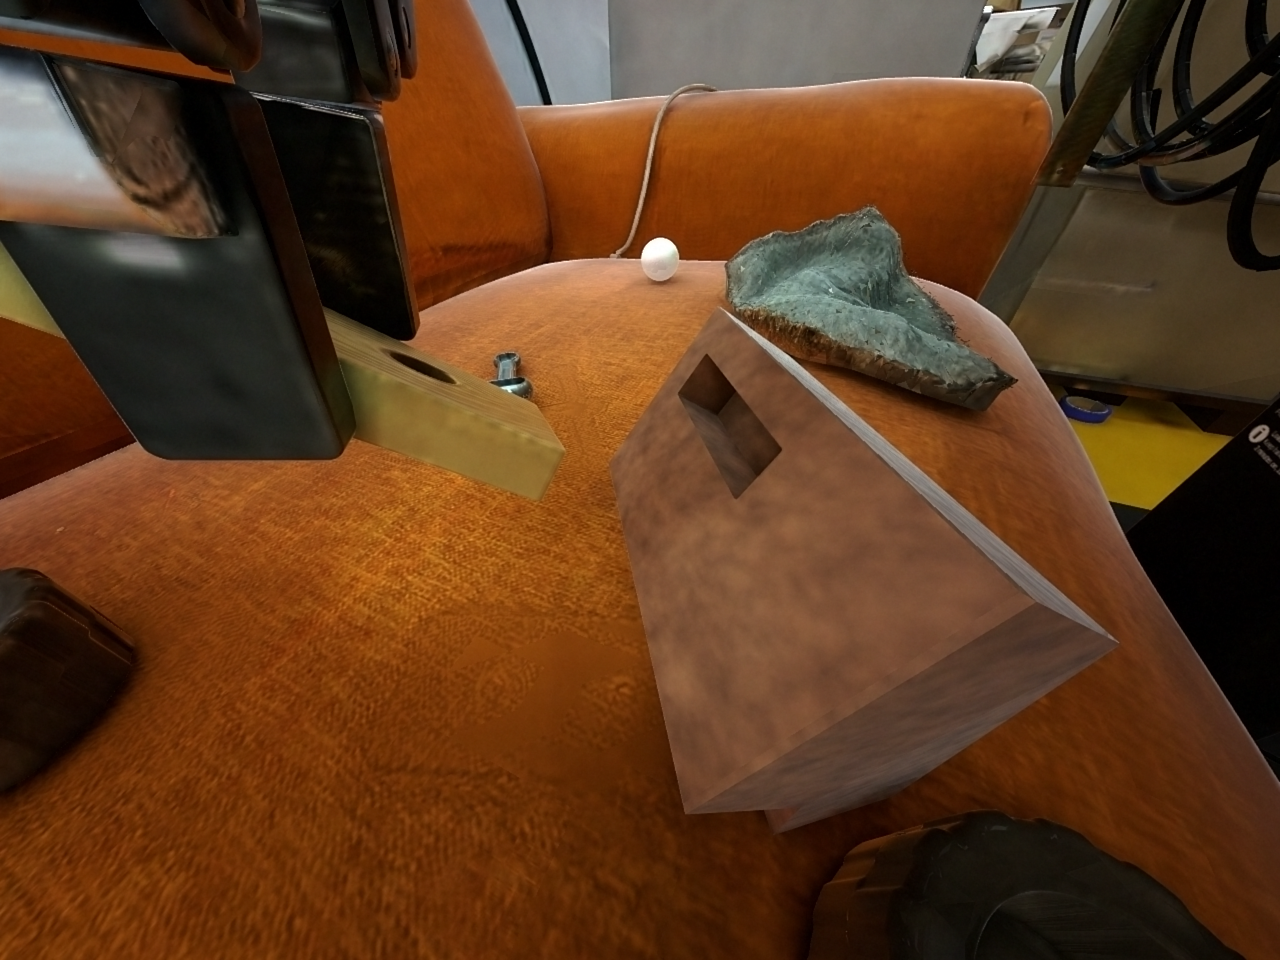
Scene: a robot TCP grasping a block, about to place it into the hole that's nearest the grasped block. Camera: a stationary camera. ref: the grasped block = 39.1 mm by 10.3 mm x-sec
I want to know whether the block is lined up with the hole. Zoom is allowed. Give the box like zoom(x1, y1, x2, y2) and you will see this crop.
zoom(130, 80, 900, 850)
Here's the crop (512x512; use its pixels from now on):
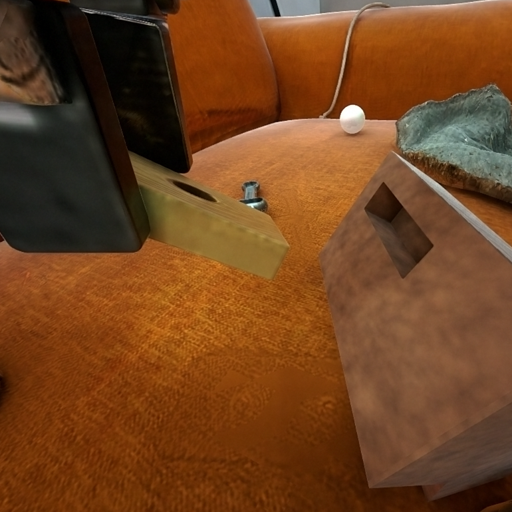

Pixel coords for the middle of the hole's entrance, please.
[391, 223]

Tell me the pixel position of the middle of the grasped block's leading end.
[272, 243]

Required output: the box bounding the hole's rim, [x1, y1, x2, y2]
[363, 181, 434, 279]

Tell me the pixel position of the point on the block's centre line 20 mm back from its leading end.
[207, 216]

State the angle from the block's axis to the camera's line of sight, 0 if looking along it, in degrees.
76

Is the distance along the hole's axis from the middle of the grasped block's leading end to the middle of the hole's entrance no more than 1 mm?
No

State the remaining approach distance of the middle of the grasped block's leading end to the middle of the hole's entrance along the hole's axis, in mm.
28.1 mm

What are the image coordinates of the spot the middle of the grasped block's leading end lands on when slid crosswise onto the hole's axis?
[314, 181]

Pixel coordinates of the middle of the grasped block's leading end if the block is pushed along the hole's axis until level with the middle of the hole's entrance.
[343, 270]

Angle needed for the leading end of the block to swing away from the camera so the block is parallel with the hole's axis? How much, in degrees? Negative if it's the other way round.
-1

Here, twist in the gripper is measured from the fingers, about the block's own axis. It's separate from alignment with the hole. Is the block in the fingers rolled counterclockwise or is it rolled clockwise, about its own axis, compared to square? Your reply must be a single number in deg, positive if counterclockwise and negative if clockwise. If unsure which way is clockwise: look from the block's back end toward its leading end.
18

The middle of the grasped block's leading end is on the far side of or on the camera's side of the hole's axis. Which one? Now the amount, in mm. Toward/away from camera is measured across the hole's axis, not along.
15.3 mm to the far side

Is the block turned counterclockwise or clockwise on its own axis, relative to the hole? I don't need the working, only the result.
Counterclockwise

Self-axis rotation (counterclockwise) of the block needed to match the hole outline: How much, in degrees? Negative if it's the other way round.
-18

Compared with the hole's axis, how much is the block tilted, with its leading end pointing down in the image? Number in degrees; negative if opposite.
1
